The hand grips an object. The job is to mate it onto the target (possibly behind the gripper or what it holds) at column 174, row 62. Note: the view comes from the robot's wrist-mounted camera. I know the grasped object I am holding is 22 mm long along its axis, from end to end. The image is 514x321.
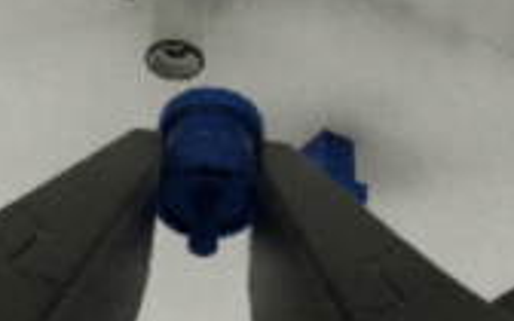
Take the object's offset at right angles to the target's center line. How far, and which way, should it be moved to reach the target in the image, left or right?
6 mm left
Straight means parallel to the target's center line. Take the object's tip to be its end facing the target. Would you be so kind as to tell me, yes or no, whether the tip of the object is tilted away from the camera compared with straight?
Yes
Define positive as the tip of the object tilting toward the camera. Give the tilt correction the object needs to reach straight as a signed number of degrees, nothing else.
11.1
